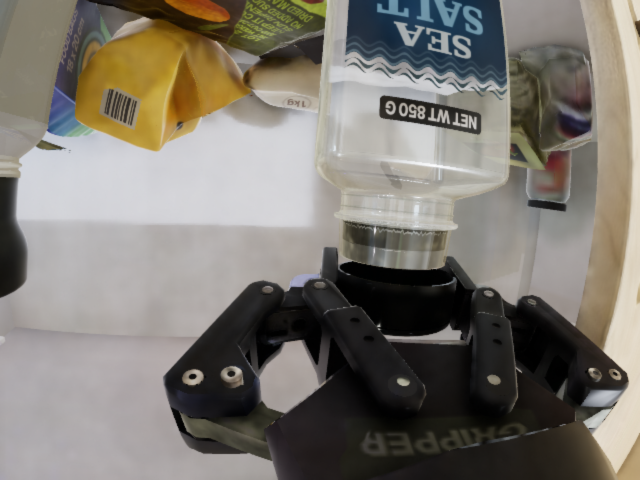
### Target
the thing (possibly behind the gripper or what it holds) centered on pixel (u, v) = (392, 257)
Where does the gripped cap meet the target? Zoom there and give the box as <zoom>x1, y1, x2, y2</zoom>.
<zoom>280, 200, 500, 420</zoom>
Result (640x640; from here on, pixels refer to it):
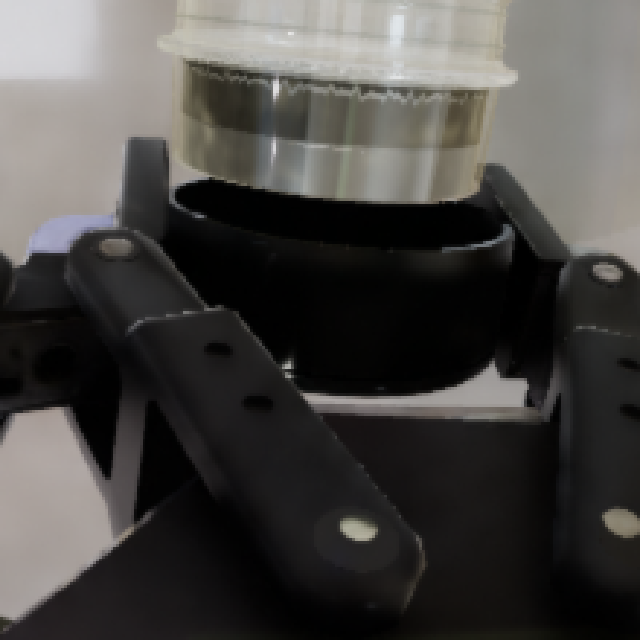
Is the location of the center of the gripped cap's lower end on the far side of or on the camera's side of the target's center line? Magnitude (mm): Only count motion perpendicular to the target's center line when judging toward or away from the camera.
Unclear from this view: somewhere between 6.0 mm to the camera's side and 6.0 mm to the far side. A closer look or another angle would help.
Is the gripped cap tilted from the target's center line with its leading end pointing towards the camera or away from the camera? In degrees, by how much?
1 degree away
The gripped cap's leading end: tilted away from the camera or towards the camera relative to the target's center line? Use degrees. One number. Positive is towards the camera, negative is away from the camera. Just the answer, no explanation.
-1
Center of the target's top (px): (325, 168)
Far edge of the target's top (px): (329, 146)
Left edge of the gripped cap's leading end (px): (165, 188)
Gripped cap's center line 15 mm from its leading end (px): (328, 300)
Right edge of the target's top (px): (479, 184)
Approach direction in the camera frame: [0.07, -0.99, -0.13]
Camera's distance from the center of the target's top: 15.1 cm
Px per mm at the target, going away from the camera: 1.1
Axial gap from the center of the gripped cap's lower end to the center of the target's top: 5.2 mm
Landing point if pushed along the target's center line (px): (343, 173)
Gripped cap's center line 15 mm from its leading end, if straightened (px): (327, 299)
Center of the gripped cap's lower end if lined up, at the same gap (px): (322, 201)
